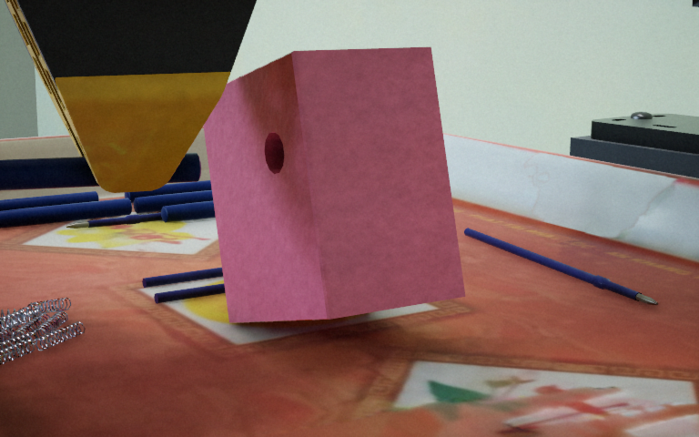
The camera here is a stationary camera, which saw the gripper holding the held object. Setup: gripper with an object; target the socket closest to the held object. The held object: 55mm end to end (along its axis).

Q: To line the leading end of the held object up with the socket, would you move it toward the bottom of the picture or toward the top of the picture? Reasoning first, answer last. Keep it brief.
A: Leading end at (198, 167), socket at (274, 152)
Gap along the axis ≈ 21.5 mm
Pushed straight in, it lands at (279, 160)
Its miss has a component of 7.8 px toward the bottom of the picture
Scale that way ≈ 4.05 px/mm
Offset = 7.8 / 4.05 = 1.9 mm
Answer: Up

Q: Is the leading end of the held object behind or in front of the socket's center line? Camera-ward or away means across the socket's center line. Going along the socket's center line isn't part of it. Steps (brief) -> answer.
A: Leading end at (198, 167), socket at (274, 152)
Gap along the axis ≈ 21.5 mm
Pushed straight in, it lands at (279, 160)
Its miss has a component of 4.3 px toward the viewer
Scale that way ≈ 1.86 px/mm
Offset = 4.3 / 1.86 = 2.3 mm
Answer: In front

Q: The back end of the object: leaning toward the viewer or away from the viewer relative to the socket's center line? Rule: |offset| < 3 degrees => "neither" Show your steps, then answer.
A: If it were straight, the object would be seen about 66° from end-on
It's seen about 78° from end-on
Its back end leans 78 - 66 = 12° away from the viewer, so its leading end points toward the viewer
Answer: Away

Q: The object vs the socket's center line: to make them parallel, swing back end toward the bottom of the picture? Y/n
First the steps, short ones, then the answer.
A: Leading end at (198, 167)
30 mm back along its center line: (69, 172)
If it were straight, that would be at (75, 177)
The difference has a component of 5.3 px toward the top of the picture
At about 4.43 px/mm, that's 5.3 / 4.43 = 1.2 mm
Its back end leans asin(1.2 / 30) = 2° that way, so its leading end points toward the bottom of the picture
Answer: Yes

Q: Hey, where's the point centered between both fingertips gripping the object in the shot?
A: (124, 184)

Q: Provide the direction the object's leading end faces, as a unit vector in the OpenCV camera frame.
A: [0.94, -0.06, 0.33]
